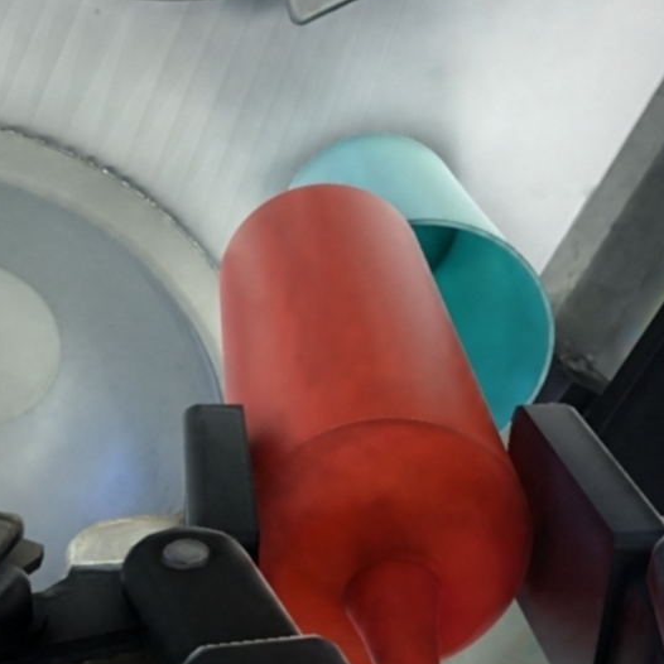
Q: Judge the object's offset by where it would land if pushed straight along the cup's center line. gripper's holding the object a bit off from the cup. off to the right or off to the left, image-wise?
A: to the left
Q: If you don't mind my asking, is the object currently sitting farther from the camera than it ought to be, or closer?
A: closer
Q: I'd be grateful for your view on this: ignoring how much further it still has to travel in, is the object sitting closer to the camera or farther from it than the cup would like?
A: closer
